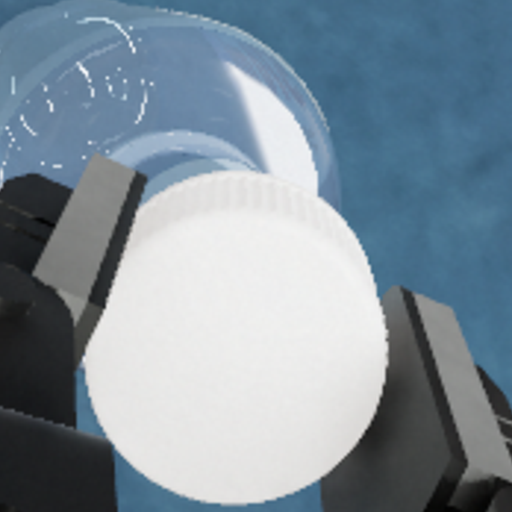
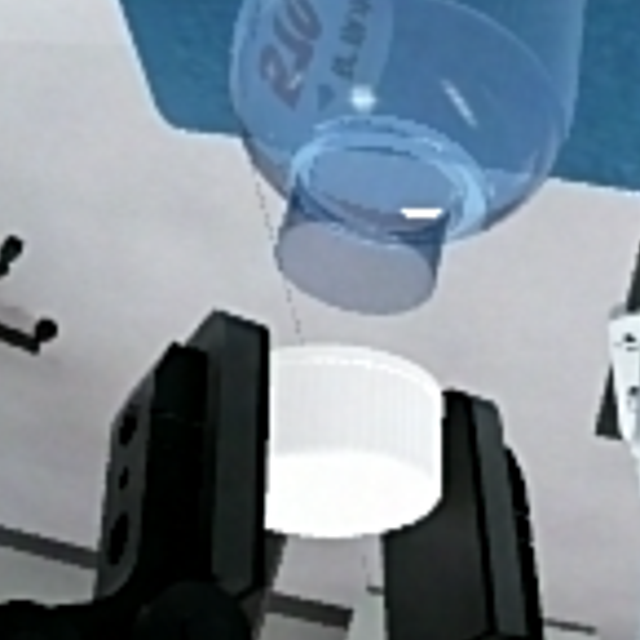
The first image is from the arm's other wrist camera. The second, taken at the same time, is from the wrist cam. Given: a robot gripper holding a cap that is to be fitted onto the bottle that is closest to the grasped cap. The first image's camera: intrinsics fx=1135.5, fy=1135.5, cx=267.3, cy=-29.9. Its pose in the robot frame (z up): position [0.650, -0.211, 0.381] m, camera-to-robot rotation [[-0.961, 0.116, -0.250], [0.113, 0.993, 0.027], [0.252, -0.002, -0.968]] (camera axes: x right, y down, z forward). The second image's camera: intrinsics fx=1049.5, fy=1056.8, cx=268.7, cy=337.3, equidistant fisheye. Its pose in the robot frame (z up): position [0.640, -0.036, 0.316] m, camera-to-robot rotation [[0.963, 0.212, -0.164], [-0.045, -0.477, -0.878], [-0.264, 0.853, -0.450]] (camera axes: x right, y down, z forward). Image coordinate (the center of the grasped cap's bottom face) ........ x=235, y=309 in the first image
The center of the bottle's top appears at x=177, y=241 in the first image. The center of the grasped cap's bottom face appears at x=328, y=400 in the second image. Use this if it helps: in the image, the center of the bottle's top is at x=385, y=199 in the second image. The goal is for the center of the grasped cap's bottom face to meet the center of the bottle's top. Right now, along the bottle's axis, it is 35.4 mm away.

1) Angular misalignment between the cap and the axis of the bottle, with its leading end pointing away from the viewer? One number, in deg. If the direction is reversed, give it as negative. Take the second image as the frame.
3
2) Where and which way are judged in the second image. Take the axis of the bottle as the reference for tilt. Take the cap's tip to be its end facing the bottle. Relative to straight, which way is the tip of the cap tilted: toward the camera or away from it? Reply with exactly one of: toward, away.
away
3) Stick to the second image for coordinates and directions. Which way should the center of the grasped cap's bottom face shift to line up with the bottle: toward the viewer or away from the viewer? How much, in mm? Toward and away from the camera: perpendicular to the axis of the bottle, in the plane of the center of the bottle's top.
Toward, 0.3 mm
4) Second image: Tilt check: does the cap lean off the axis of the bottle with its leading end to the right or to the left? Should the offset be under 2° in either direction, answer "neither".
Left
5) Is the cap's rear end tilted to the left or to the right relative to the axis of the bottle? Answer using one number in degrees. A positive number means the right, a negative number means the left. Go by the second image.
12
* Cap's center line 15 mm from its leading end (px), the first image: x=236, y=360
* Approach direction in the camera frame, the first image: [-0.25, 0.00, 0.97]
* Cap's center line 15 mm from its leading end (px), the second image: x=325, y=500
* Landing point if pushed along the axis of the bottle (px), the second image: x=381, y=199
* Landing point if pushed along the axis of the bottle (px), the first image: x=180, y=238
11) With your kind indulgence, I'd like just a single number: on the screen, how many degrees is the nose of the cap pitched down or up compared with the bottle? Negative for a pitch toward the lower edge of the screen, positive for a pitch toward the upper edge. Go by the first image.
+3°
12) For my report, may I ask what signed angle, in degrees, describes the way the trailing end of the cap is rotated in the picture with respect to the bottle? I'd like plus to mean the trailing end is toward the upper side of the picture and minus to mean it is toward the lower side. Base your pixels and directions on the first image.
-3°
